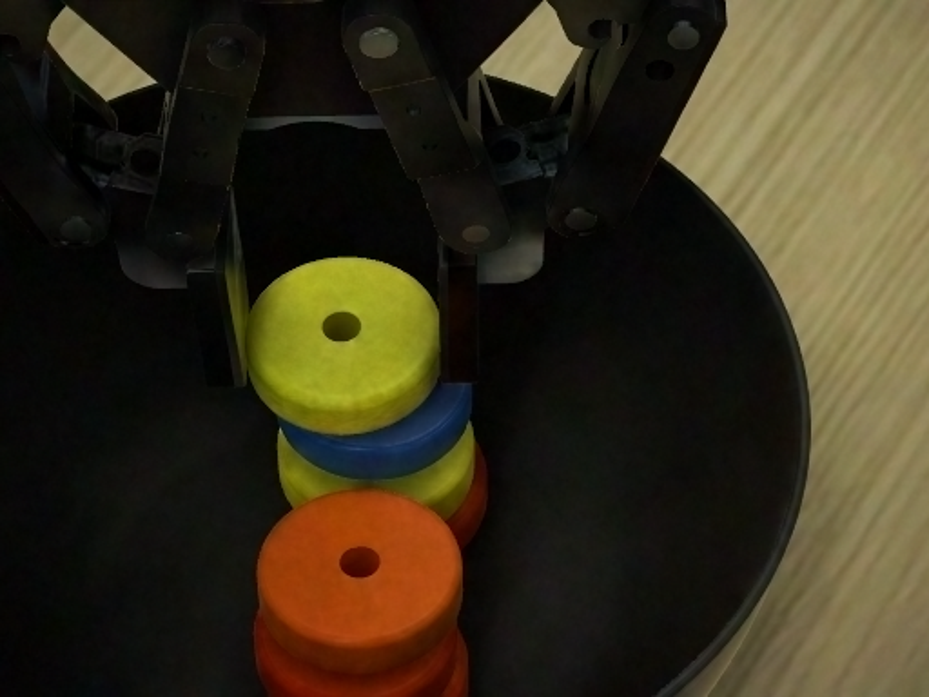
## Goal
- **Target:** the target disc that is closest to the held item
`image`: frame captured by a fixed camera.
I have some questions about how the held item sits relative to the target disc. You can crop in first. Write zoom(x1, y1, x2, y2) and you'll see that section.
zoom(170, 80, 650, 560)
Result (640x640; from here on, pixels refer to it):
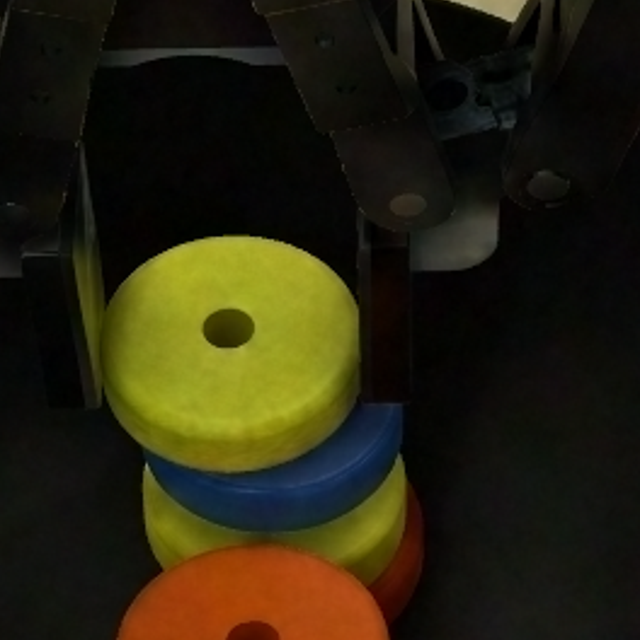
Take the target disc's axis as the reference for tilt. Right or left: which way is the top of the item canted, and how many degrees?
Left, 2 degrees
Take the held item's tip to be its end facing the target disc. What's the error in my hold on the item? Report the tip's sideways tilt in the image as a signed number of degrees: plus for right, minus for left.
2°
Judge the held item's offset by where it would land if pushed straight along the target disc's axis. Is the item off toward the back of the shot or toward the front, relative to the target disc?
Toward the back
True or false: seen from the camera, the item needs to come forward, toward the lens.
True
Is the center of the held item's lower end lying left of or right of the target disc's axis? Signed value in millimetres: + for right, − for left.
-5.1
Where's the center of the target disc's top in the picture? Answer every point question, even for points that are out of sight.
(270, 389)
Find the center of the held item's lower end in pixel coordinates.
(234, 375)
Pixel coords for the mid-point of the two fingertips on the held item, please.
(233, 368)
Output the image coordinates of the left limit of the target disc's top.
(138, 393)
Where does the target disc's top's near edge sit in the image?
(274, 492)
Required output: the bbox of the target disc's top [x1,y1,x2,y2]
[140, 290, 401, 491]
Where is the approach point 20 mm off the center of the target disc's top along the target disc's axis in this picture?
(267, 298)
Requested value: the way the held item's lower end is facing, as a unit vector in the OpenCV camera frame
[0.03, 0.63, 0.78]
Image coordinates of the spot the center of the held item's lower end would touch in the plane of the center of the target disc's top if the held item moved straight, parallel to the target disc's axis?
(234, 381)
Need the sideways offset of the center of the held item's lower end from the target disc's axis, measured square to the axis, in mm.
5.4
